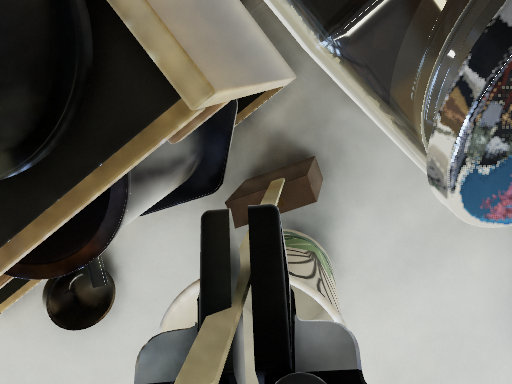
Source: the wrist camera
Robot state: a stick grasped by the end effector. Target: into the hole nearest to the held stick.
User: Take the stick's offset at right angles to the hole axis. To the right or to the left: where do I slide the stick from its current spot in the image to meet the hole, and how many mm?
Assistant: To the left, 2.3 mm

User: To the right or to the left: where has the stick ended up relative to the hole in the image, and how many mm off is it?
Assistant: To the right, 2.3 mm

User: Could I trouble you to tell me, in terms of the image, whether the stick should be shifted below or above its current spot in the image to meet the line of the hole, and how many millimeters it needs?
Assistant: Below, 12.6 mm

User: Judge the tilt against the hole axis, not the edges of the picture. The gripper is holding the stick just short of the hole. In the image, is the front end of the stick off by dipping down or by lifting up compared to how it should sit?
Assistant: down

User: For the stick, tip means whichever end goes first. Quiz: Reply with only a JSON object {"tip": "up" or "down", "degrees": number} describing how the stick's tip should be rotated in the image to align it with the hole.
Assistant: {"tip": "up", "degrees": 3}

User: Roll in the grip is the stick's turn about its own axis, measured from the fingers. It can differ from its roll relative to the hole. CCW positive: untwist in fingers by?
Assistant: -13°

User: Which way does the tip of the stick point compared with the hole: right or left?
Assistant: Left

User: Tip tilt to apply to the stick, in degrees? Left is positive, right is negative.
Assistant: -4°
